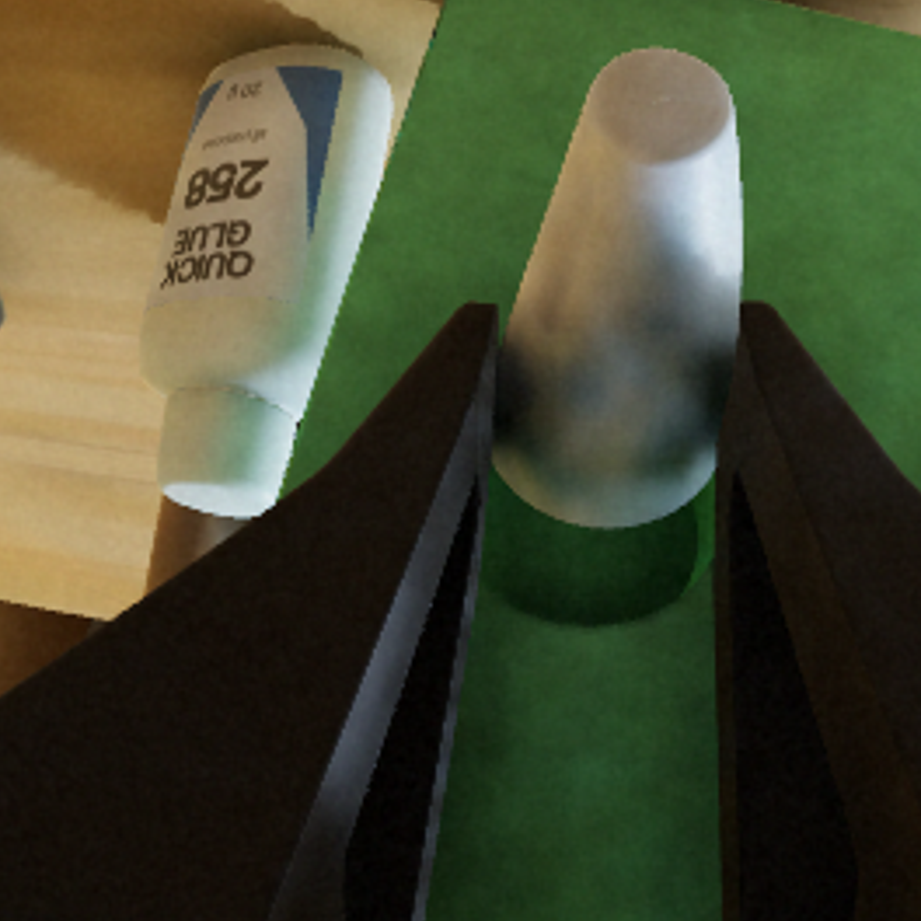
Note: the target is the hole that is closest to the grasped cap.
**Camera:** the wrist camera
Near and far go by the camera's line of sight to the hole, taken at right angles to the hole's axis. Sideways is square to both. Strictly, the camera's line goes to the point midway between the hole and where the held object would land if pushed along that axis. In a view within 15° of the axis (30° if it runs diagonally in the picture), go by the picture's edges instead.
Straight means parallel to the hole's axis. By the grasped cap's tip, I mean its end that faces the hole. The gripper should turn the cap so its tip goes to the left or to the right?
So the tip goes to the left.
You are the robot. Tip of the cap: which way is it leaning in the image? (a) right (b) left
a
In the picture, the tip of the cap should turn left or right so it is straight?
left
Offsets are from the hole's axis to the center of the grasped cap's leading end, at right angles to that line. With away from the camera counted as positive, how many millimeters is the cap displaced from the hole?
5 mm
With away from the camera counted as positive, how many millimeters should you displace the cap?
-5 mm
